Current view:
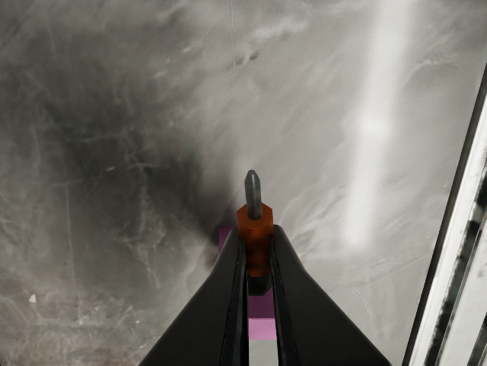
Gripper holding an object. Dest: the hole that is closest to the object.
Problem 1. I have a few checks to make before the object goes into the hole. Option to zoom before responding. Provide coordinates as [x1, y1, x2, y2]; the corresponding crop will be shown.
[180, 180, 360, 360]
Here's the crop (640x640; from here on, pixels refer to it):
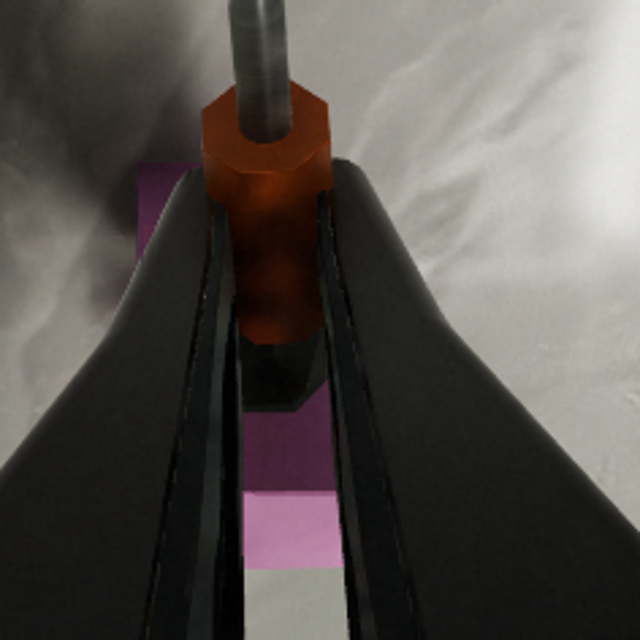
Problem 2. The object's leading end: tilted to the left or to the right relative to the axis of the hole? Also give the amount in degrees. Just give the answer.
Right, 9 degrees
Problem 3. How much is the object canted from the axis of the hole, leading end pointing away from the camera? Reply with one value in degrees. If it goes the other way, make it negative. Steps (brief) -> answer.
Leading end at (278, 297)
30 mm back along its center line: (263, 98)
If it were straight, that would be at (303, 167)
The difference has a component of 66.8 px further from the camera
At about 9.77 px/mm, that's 66.8 / 9.77 = 6.8 mm
Its rear end leans asin(6.8 / 30) = 13° that way, so its leading end points nearer to the camera
Answer: -13
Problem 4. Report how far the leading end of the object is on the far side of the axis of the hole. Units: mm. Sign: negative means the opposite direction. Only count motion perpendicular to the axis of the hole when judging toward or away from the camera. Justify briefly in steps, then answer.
Leading end at (278, 297), hole at (263, 345)
Gap along the axis ≈ 20.2 mm
Pushed straight in, it lands at (265, 366)
Its miss has a component of 19.9 px nearer to the camera
Scale that way ≈ 8.36 px/mm
Offset = 19.9 / 8.36 = 2.4 mm
Answer: -2.4
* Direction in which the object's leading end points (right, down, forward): [0.07, 0.72, 0.69]
